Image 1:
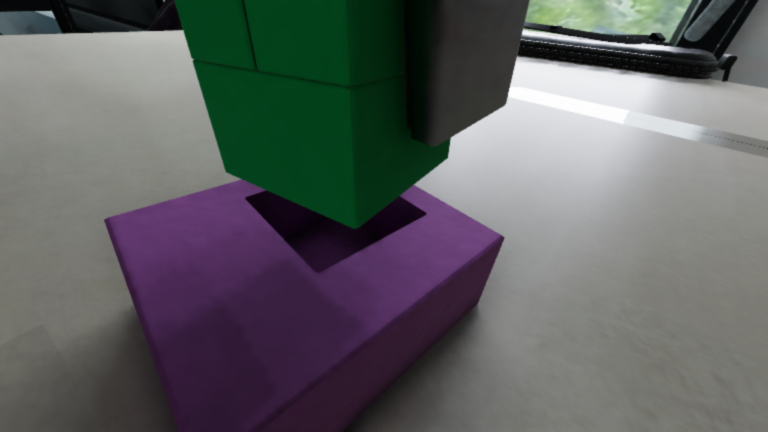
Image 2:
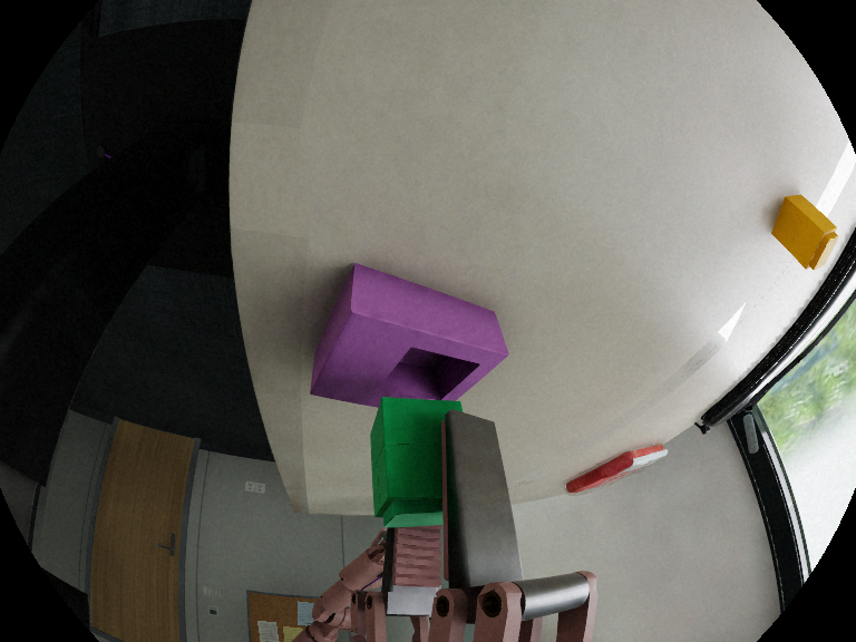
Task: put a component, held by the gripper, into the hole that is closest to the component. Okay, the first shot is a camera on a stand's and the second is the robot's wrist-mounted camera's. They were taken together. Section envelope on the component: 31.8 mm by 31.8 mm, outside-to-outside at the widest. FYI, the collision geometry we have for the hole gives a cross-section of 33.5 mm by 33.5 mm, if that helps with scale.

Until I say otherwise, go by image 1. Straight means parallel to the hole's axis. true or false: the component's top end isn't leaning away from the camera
false

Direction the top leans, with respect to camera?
Away from the camera.

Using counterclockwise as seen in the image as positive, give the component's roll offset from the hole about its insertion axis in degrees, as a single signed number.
13

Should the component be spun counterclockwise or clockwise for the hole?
Clockwise

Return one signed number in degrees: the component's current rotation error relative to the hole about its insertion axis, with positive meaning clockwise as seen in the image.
-13

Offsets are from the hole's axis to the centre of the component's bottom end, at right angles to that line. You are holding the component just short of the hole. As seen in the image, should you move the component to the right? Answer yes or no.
No

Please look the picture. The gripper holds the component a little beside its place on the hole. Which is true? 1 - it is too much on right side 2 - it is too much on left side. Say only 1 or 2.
1

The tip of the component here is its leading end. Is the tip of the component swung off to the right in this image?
Yes.

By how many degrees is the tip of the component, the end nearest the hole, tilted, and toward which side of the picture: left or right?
3° to the right

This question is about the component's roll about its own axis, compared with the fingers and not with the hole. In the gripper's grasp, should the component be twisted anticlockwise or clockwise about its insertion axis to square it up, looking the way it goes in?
Clockwise

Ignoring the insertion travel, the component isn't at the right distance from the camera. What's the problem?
It's too close to the camera.

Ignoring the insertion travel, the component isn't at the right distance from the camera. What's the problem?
It's too close to the camera.
